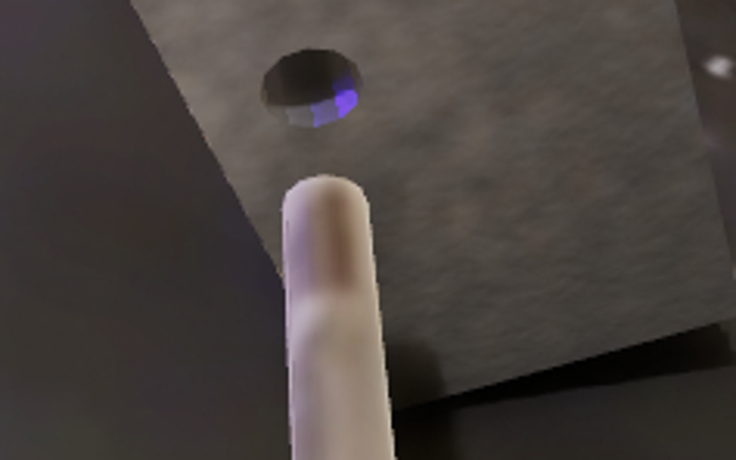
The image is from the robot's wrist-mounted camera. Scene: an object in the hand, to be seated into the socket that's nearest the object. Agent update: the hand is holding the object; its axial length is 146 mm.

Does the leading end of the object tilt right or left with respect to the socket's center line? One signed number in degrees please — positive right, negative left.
4

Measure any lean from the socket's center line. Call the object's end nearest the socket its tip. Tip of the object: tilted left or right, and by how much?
Right by 4°

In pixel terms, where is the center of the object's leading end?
(324, 205)

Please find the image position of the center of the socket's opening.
(311, 88)

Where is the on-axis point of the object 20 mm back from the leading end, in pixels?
(337, 379)

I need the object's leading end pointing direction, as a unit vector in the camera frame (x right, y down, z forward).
[0.03, -0.64, 0.76]

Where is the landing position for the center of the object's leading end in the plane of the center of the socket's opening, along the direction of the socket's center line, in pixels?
(304, 89)
